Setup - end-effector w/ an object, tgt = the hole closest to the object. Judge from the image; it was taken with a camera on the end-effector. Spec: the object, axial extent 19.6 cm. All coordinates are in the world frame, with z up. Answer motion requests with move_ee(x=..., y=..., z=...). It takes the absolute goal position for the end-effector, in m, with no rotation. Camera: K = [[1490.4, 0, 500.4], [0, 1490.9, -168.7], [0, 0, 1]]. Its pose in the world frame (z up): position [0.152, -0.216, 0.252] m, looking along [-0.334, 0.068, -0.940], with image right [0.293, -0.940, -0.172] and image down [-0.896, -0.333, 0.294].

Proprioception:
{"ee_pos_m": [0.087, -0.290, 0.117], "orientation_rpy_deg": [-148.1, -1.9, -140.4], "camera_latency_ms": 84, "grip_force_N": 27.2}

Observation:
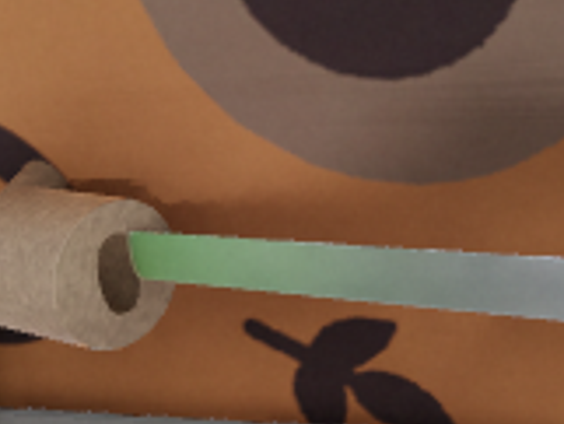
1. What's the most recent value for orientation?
[-148.1, -1.9, -140.4]
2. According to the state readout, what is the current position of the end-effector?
[0.087, -0.290, 0.117]
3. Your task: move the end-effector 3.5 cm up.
move_ee(x=0.087, y=-0.290, z=0.152)
